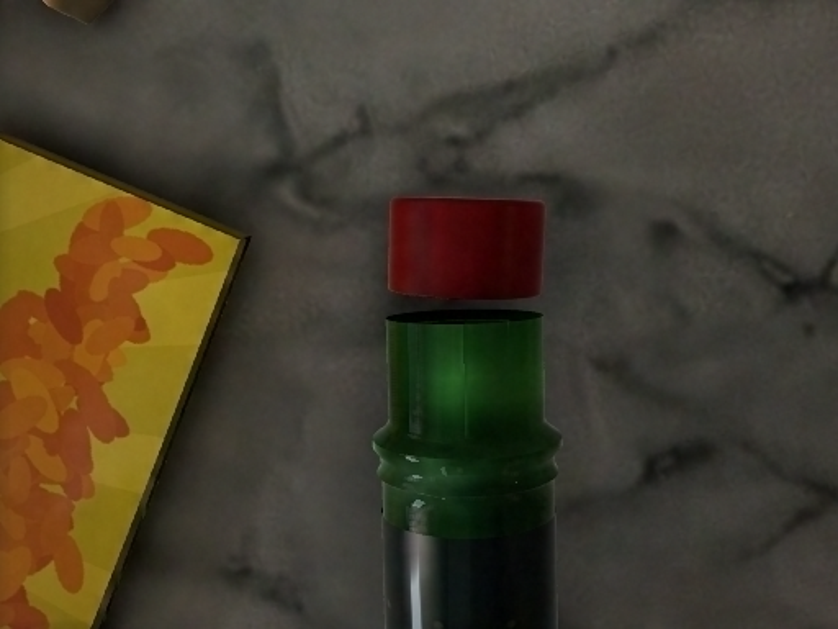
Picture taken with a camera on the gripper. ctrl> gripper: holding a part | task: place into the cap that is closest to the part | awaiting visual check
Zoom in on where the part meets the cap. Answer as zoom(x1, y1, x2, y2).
zoom(250, 139, 740, 629)
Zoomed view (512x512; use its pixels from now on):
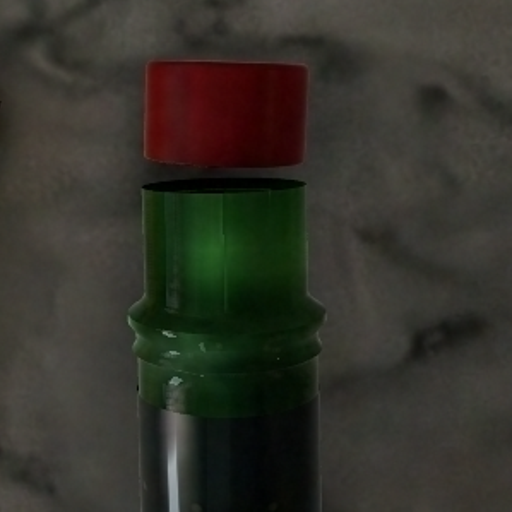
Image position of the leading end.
[223, 184]
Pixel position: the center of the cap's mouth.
[224, 157]
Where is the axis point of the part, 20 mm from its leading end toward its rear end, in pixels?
[226, 329]
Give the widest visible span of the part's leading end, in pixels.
164
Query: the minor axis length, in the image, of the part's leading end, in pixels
16
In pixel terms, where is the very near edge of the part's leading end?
[223, 193]
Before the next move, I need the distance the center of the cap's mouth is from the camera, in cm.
12.6 cm
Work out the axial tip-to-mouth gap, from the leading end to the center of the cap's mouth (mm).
3
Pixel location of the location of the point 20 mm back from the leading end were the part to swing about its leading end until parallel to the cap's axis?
[218, 327]
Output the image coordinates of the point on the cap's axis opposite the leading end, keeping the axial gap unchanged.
[223, 175]
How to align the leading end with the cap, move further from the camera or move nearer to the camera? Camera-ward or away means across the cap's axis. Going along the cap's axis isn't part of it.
further
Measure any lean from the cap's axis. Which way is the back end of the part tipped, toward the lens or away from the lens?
Toward the lens
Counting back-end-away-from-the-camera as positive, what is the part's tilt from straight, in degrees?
-3 degrees
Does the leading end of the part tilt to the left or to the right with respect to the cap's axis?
left
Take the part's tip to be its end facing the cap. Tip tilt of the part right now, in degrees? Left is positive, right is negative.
+3°
